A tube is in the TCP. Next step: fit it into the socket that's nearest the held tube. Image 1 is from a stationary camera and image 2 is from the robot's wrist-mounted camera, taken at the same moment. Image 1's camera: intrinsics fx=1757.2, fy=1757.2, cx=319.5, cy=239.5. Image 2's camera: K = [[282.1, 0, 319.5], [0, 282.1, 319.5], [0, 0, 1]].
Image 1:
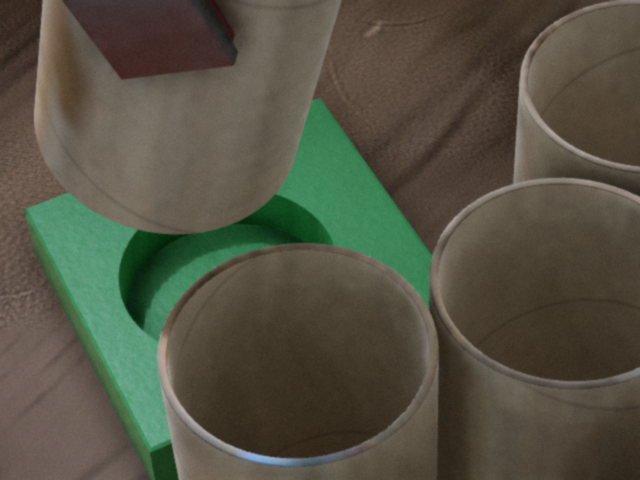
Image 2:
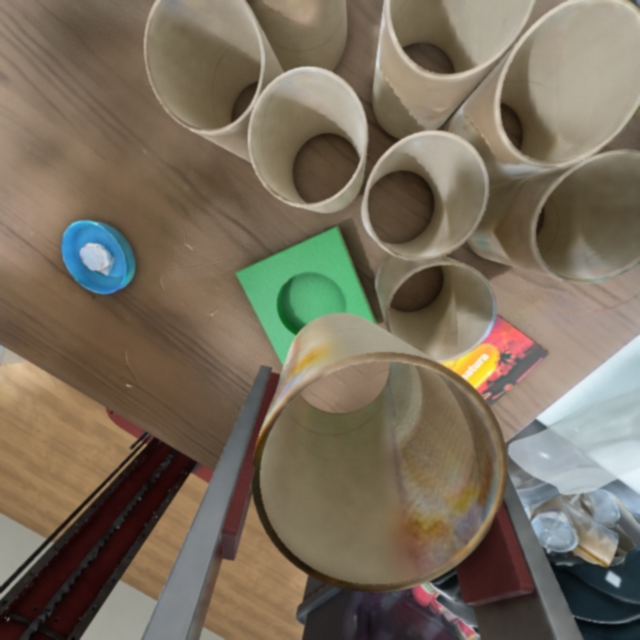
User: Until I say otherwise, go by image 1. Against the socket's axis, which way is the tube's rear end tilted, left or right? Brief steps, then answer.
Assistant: Leading end at (167, 122)
10 mm back along its center line: (172, 96)
If it were straight, that would be at (162, 91)
The difference has a component of 8.7 px right
At about 4.41 px/mm, that's 8.7 / 4.41 = 2.0 mm
Its rear end leans asin(2.0 / 10) = 12° that way, so its leading end points left
Answer: right
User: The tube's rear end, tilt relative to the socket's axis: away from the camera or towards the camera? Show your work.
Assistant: If it were straight, the tube would be seen about 45° from end-on
It's seen about 36° from end-on
Its rear end leans 45 - 36 = 9° towards the camera, so its leading end points away from the camera
Answer: towards
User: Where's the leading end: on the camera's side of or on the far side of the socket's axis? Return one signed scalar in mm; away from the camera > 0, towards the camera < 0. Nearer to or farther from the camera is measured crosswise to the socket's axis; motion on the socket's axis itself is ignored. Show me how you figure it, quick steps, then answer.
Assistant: Image 1: leading end at (167, 122), socket at (228, 269)
Image 2: leading end at (340, 365), socket at (310, 307)
Let g be the gap along the axis, d the offset away from image 1's camera, and s the offset to the right in image 1
s ≈ -10.1 mm
In image 1 it looks 35.5 mm out along the axis: 0.64 g + 0.76 d + 0.01 s = 35.5
In image 2 it looks 31.0 mm across the axis (right is positive): -0.83 d - 0.56 s = 31.0
Solving: g = 91.9 mm, d = -30.5 mm
Answer: -30.5
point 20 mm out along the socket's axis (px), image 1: (222, 222)
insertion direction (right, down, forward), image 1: [0.04, 0.65, 0.76]
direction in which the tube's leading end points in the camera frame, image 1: [-0.18, 0.53, 0.83]
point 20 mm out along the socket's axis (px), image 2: (307, 314)
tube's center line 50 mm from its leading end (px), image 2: (353, 401)
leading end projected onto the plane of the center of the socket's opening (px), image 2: (346, 316)
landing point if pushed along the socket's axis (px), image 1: (203, 359)
